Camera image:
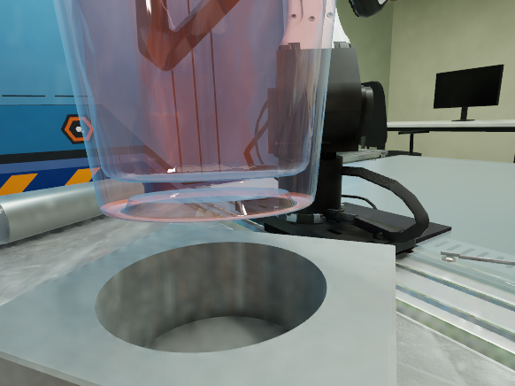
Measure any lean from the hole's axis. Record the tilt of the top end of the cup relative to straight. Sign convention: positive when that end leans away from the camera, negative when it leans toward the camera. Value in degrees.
6°

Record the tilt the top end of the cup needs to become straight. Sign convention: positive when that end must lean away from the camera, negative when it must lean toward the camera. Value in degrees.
-6°
